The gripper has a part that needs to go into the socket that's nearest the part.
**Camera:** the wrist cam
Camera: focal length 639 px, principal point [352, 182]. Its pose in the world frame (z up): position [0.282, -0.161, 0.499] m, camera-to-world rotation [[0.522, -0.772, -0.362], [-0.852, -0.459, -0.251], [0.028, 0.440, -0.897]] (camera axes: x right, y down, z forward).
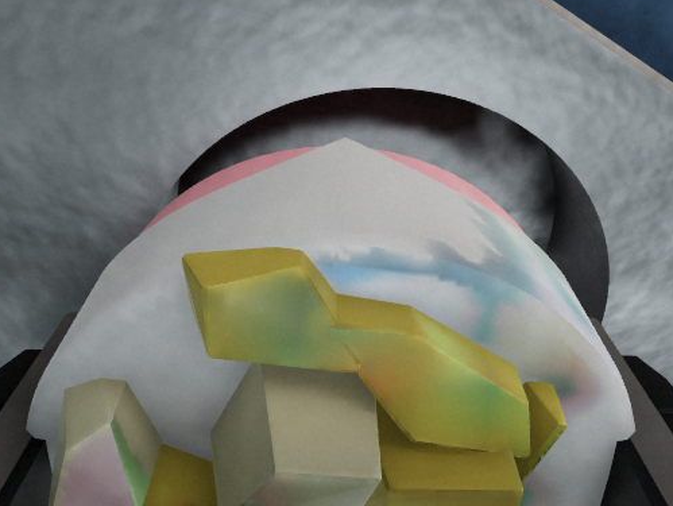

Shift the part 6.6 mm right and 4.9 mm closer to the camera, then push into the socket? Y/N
Yes. It's already straight, so go ahead.
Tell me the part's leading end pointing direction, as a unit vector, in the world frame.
[-0.01, -0.01, -1.00]
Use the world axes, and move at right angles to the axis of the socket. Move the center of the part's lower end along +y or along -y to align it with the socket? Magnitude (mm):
-y, 2.8 mm
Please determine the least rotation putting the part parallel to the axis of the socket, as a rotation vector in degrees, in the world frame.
[1, 0, 0]
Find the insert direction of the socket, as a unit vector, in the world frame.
[0.00, 0.00, -1.00]
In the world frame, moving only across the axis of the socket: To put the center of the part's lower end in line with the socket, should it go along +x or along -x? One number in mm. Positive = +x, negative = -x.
+7.7
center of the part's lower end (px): [334, 342]
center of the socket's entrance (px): [375, 311]
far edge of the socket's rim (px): [380, 473]
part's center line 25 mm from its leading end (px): [333, 479]
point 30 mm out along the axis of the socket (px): [391, 479]
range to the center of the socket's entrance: 10.0 cm
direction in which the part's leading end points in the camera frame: [-0.02, -0.43, 0.90]
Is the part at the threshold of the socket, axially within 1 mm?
yes
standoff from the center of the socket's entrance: 0.9 mm
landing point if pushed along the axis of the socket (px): [334, 339]
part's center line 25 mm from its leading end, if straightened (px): [334, 481]
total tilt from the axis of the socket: 1°
